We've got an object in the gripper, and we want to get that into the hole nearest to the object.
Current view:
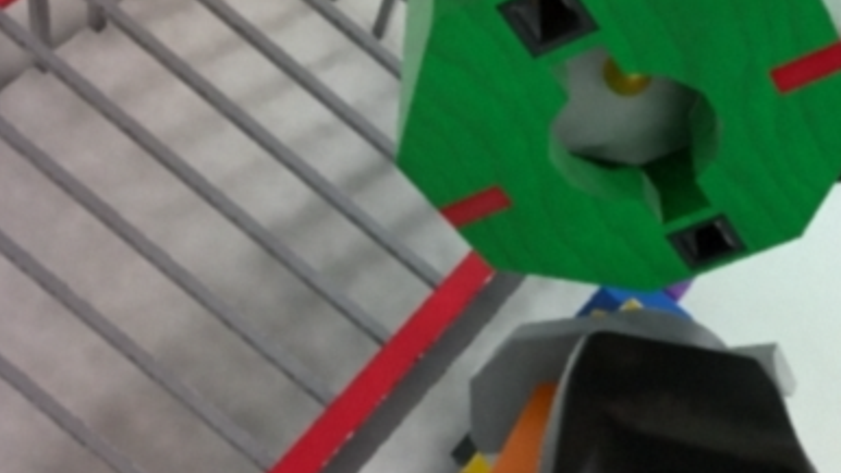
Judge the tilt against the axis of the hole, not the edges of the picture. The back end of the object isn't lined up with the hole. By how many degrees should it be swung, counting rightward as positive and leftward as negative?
+22.2°

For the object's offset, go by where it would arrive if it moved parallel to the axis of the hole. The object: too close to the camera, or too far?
Too far

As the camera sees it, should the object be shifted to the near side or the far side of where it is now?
the near side

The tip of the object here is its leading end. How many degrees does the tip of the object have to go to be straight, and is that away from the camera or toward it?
10.9°, toward the camera

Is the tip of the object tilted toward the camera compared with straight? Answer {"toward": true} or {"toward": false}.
{"toward": false}

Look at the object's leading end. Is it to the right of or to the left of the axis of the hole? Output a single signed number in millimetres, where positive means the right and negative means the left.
0.5
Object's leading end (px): (664, 369)
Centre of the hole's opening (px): (634, 140)
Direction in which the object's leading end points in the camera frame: [0.34, -0.62, 0.71]
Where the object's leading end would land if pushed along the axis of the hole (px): (639, 151)
